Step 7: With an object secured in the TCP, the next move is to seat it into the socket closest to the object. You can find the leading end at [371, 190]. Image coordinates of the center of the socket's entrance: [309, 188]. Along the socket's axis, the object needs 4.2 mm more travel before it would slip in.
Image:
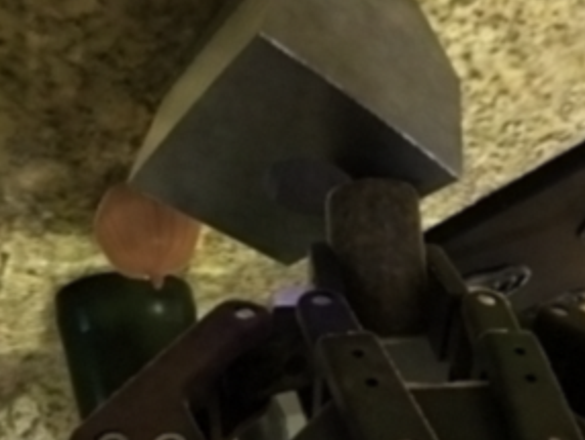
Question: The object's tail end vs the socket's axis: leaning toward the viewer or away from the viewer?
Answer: Away
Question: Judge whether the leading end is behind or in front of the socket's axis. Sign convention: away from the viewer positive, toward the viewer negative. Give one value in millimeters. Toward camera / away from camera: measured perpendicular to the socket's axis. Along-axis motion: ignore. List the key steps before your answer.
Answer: Leading end at [371, 190], socket at [309, 188]
Gap along the axis ≈ 4.2 mm
Pushed straight in, it lands at [372, 180]
Its miss has a component of 18.6 px toward the viewer
Scale that way ≈ 1.84 px/mm
Offset = 18.6 / 1.84 = 10.1 mm
Answer: -10.1
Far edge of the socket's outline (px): [307, 215]
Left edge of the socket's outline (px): [261, 181]
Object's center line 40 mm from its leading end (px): [379, 315]
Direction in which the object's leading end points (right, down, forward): [-0.04, -0.99, 0.15]
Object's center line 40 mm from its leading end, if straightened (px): [356, 303]
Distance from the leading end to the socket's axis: 22.4 mm
